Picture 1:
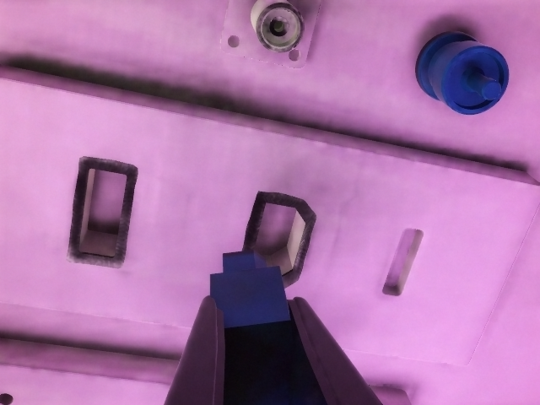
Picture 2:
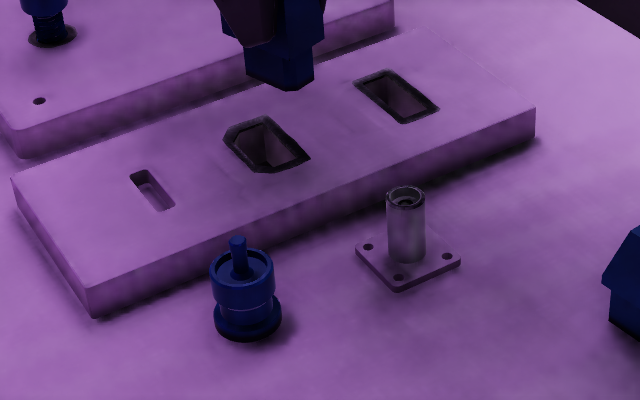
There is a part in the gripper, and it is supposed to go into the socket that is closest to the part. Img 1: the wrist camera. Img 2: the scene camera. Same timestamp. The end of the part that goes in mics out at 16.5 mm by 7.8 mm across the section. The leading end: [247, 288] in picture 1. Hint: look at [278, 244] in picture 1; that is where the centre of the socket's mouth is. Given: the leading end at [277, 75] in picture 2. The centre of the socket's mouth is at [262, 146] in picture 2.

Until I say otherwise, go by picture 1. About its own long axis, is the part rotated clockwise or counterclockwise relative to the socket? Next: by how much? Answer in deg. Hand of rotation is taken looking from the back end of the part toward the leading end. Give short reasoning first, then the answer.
Across its leading end, its midline runs from [227, 291] to [268, 286]
Matched to the socket, that would run from [227, 285] to [267, 291]
So it's rolled about 18° counterclockwise
Final answer: Counterclockwise, 18°

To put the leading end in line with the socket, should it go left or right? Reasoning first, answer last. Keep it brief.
Leading end at [247, 288], socket at [278, 244]
Gap along the axis ≈ 15.6 mm
Pushed straight in, it lands at [243, 249]
Its miss has a component of 35.1 px left
Scale that way ≈ 4.66 px/mm
Offset = 35.1 / 4.66 = 7.5 mm
Final answer: Right

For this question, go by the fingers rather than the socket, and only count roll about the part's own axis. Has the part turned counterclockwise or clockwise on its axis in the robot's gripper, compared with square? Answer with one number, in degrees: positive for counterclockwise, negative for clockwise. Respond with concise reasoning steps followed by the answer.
Across its leading end, its midline runs from [227, 291] to [268, 286]
Square in the fingers, that would run from [227, 288] to [268, 288]
So it's rolled about 9° counterclockwise
Final answer: 9

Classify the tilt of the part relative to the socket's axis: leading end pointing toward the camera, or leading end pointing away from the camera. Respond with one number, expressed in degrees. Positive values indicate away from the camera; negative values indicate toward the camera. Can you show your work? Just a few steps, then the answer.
Leading end at [247, 288]
20 mm back along its center line: [254, 354]
If it were straight, that would be at [255, 354]
The difference has a component of 0.2 px toward the camera
At about 4.99 px/mm, that's 0.2 / 4.99 = 0.0 mm
Its back end leans asin(0.0 / 20) = 0° that way
Final answer: 0

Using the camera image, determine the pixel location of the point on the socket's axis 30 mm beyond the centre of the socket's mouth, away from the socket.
[296, 327]

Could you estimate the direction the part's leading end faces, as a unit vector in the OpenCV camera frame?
[-0.09, -0.41, 0.91]

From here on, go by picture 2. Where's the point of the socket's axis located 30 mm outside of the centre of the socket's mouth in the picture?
[249, 35]

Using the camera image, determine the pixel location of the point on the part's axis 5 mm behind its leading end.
[275, 57]

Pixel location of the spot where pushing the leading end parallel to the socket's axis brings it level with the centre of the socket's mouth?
[282, 131]
